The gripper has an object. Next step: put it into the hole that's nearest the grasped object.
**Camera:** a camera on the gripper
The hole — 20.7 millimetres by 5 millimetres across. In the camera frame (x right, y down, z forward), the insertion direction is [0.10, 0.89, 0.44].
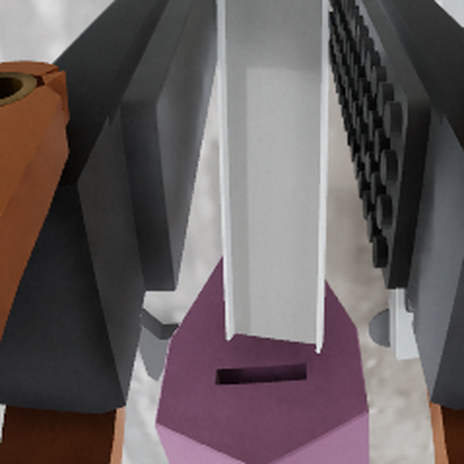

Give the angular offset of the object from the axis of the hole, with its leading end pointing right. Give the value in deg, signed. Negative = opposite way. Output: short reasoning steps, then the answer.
Leading end at (274, 341)
50 mm back along its center line: (273, 102)
If it were straight, that would be at (242, 122)
The difference has a component of 35.7 px right
At about 5.86 px/mm, that's 35.7 / 5.86 = 6.1 mm
Its rear end leans asin(6.1 / 50) = 7° that way, so its leading end points left
Answer: -7

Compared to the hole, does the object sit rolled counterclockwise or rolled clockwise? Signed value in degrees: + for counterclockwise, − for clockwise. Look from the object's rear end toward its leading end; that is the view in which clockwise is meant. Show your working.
Across its leading end, its midline runs from (229, 335) to (321, 347)
Matched to the hole, that would run from (227, 341) to (322, 341)
So it's rolled about 14° clockwise
Answer: -14

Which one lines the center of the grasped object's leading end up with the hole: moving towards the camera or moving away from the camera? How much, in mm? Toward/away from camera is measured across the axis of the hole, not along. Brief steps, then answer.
Leading end at (274, 341), hole at (260, 374)
Gap along the axis ≈ 15.6 mm
Pushed straight in, it lands at (282, 390)
Its miss has a component of 18.8 px towards the camera
Scale that way ≈ 3.26 px/mm
Offset = 18.8 / 3.26 = 5.8 mm
Answer: Away, 5.8 mm

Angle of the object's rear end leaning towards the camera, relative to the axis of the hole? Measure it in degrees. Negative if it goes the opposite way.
-10

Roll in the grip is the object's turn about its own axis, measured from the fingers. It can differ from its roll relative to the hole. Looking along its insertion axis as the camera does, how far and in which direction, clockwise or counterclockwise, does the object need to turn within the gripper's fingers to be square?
It needs to turn 15° counterclockwise in the fingers.

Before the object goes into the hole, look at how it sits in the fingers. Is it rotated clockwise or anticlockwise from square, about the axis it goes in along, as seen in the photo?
It's rotated clockwise from square.

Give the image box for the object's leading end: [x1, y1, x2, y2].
[226, 330, 322, 352]

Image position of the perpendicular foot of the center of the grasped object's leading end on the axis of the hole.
(251, 326)
